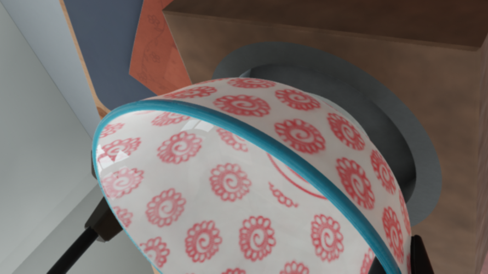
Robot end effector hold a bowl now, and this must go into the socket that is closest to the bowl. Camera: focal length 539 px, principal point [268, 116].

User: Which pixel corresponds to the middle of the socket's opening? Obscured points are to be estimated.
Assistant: [315, 147]
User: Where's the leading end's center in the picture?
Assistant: [316, 142]
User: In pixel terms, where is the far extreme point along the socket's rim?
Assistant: [286, 190]
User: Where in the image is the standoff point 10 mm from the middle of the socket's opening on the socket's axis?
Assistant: [303, 164]
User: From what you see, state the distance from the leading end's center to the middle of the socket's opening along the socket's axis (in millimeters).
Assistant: 4.2
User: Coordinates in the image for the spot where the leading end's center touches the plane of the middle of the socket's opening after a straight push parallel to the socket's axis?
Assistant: [321, 135]
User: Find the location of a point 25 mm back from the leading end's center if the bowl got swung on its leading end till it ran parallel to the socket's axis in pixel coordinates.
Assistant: [285, 189]
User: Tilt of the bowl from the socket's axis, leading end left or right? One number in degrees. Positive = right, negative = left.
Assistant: 2
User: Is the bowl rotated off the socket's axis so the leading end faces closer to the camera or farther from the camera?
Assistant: Farther
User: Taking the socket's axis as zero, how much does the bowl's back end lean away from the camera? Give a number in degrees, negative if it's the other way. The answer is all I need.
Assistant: -3
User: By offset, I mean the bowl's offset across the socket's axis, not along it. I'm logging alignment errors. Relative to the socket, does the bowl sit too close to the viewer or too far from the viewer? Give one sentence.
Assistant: It sits too close to the viewer.
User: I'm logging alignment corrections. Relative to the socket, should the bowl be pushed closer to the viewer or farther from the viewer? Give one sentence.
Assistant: It should be pushed farther from the viewer.
